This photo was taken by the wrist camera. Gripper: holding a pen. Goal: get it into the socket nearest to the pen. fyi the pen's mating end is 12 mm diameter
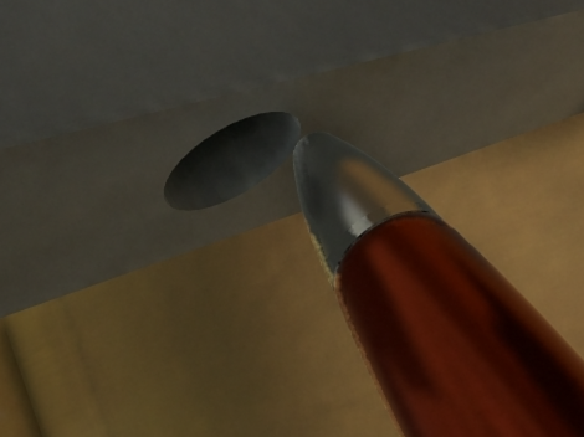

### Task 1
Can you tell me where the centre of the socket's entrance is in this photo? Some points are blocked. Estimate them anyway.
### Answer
(234, 162)
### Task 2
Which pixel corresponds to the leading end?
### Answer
(312, 147)
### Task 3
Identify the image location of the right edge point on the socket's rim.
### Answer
(299, 120)
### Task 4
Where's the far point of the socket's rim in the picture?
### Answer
(253, 187)
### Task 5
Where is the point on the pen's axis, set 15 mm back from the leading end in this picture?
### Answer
(393, 262)
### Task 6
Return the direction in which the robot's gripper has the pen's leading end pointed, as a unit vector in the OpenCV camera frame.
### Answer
[-0.47, -0.54, 0.70]
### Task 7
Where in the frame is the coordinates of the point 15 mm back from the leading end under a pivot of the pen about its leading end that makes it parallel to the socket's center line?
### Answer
(409, 289)
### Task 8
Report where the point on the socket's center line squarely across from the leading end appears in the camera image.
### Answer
(251, 189)
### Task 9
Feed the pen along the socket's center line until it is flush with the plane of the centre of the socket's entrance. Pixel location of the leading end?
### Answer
(294, 121)
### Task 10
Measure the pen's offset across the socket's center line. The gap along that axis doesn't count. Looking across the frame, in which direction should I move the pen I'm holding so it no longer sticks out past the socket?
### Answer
To the left.
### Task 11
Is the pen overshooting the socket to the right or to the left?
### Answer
right
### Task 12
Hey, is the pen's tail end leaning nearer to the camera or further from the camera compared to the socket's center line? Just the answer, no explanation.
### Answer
Nearer
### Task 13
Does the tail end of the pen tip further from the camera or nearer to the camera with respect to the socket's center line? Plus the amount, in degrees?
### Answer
21.5° nearer
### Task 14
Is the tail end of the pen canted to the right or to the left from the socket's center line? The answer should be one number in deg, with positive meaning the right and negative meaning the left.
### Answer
-0.1
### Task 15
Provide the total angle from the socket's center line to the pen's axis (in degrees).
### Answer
21.5
